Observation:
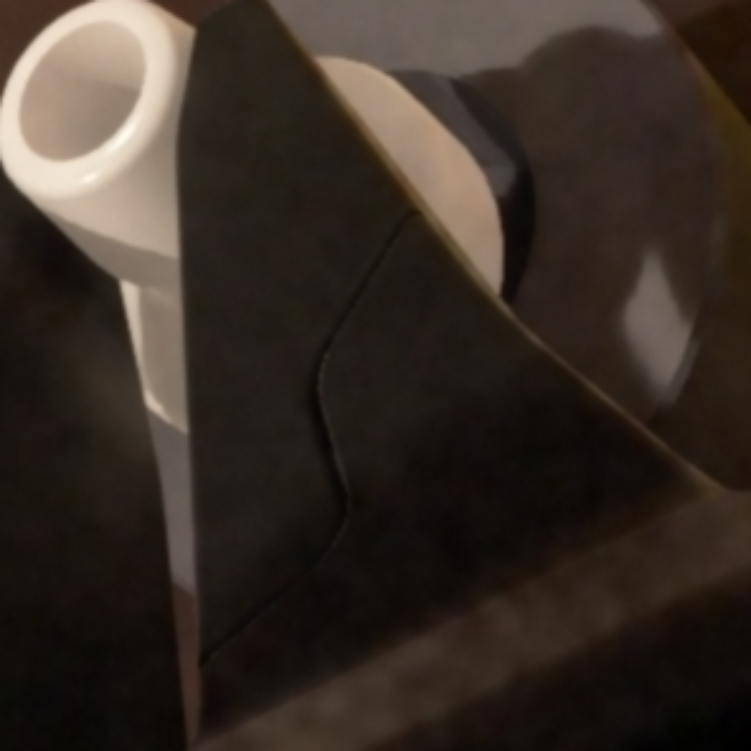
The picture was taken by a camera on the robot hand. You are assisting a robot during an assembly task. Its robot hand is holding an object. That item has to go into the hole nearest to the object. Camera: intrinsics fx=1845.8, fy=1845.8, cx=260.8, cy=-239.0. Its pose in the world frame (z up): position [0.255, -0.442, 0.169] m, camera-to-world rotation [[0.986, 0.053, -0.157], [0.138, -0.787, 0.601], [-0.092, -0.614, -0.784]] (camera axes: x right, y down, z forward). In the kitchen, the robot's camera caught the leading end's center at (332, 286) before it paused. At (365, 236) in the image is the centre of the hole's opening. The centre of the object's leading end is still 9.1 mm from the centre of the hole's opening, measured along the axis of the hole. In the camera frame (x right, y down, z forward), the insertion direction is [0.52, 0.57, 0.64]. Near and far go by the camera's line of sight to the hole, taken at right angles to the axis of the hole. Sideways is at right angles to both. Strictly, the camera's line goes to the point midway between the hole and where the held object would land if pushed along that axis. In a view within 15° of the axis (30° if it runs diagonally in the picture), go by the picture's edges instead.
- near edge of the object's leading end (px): (462, 394)
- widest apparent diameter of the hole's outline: 375 px
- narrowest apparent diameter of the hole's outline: 296 px
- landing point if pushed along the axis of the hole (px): (399, 338)
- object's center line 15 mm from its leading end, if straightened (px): (206, 188)
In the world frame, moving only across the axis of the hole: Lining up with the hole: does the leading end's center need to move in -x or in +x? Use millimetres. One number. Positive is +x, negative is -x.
-3
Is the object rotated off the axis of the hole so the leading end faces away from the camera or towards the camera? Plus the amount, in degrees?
1.1 degrees away
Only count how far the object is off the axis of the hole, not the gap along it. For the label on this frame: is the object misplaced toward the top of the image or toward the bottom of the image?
Bottom
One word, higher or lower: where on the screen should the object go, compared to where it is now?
higher
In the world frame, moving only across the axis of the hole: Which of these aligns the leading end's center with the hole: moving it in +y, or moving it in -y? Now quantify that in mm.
8 mm +y
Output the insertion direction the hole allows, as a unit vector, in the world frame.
[0.44, 0.01, -0.90]
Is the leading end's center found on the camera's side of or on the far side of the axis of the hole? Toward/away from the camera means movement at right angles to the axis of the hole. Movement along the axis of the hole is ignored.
camera's side
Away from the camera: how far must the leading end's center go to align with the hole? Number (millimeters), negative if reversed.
7
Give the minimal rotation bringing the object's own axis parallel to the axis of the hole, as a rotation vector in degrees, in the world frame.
[0, -1, 0]
